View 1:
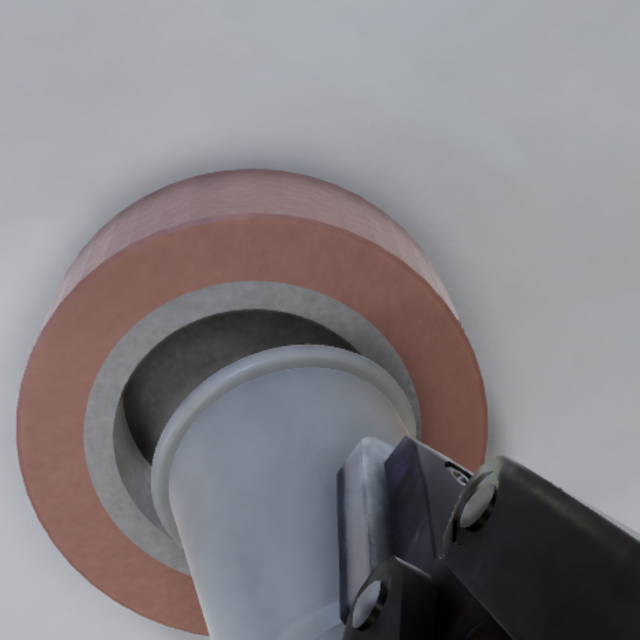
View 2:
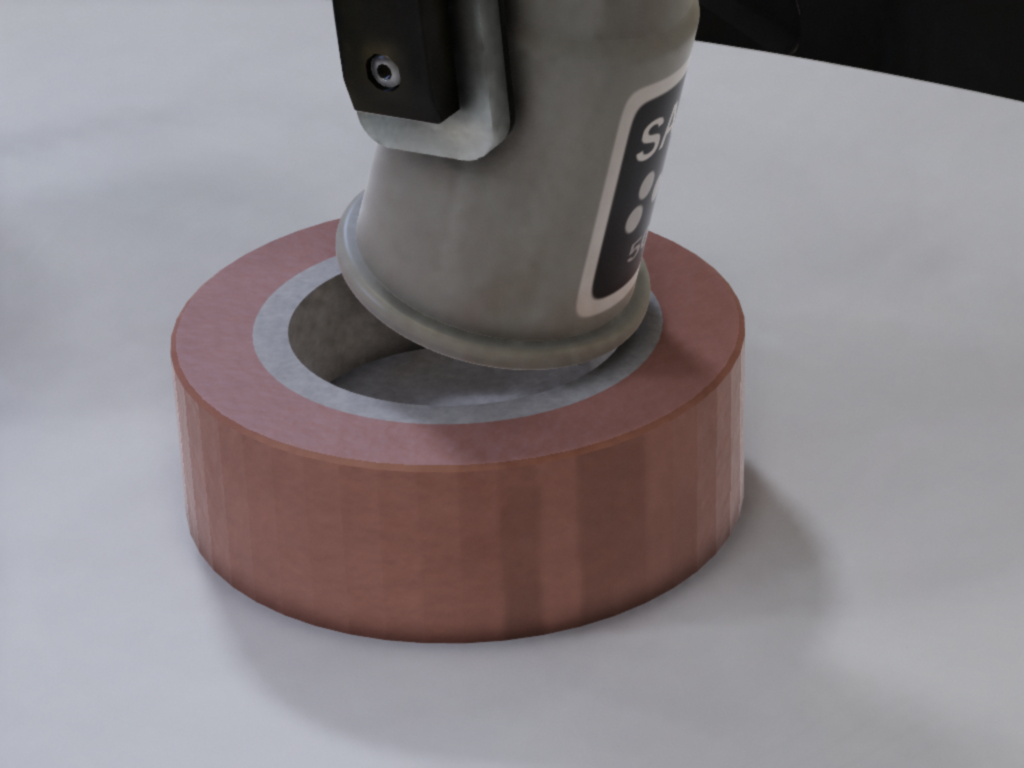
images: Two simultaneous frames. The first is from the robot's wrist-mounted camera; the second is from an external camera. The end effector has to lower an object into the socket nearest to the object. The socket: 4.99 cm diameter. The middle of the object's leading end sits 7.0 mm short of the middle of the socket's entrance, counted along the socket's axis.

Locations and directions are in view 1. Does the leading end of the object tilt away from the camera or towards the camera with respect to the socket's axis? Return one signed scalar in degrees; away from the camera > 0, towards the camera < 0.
-10

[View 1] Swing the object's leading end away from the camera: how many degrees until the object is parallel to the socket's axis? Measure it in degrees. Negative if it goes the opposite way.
+10

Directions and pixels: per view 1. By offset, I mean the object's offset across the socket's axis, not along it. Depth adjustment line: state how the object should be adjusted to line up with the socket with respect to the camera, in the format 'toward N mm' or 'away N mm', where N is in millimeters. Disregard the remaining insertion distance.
away 1 mm

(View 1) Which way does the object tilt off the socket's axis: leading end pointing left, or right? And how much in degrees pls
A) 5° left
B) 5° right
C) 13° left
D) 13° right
C

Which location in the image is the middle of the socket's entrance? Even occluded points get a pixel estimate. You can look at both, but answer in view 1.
(253, 439)

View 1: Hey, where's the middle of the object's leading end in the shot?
(283, 454)

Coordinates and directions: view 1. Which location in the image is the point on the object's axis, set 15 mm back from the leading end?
(307, 513)

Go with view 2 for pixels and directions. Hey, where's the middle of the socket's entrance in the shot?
(457, 322)

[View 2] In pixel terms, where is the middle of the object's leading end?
(490, 276)

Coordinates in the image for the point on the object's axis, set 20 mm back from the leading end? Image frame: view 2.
(517, 164)

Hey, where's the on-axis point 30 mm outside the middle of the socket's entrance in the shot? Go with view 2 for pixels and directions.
(449, 136)

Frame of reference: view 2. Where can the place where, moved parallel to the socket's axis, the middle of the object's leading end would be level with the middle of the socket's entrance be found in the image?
(492, 318)

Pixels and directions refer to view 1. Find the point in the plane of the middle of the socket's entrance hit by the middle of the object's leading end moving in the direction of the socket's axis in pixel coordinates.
(281, 434)

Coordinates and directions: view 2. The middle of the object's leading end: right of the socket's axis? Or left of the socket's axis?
right

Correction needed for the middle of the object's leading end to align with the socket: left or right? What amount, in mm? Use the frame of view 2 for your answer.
5 mm left
